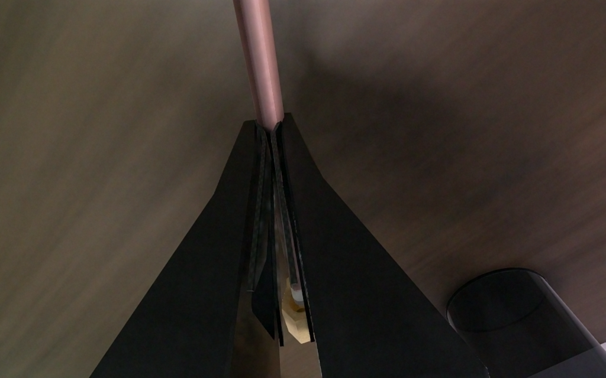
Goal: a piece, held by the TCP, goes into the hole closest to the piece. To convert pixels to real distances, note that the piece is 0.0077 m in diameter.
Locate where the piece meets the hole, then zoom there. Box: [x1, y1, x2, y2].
[250, 230, 350, 330]
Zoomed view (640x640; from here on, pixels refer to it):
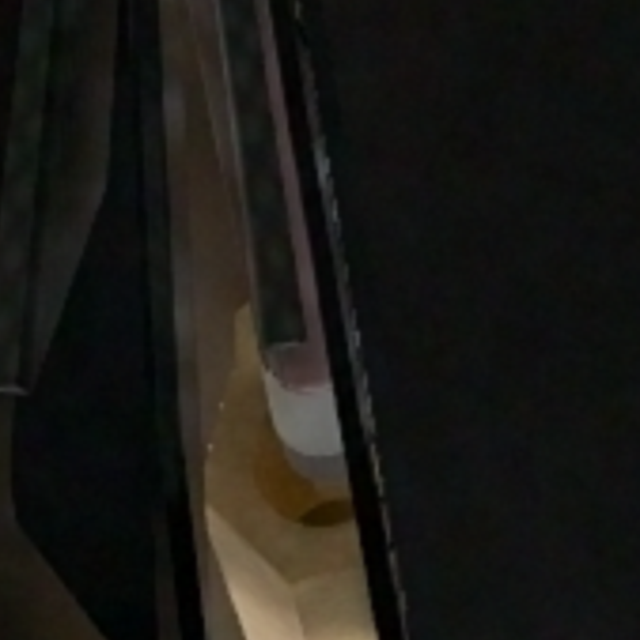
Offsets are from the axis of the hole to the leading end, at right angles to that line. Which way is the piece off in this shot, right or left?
It's off to the right.
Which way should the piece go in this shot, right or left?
It should go left.
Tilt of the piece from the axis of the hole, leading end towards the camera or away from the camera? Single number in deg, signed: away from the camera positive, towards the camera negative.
-9
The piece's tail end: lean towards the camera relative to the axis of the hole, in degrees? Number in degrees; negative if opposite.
-9
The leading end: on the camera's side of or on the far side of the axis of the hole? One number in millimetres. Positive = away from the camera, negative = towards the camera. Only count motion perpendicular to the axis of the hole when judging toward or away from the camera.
-0.3
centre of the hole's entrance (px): (321, 455)
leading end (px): (329, 446)
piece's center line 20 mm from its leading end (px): (306, 310)
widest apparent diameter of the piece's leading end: 91 px
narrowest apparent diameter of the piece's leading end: 83 px
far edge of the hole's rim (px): (308, 386)
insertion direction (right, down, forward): [0.06, 0.58, 0.82]
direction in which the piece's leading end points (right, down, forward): [0.08, 0.69, 0.72]
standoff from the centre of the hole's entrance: 2.5 mm
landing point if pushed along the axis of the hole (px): (331, 456)
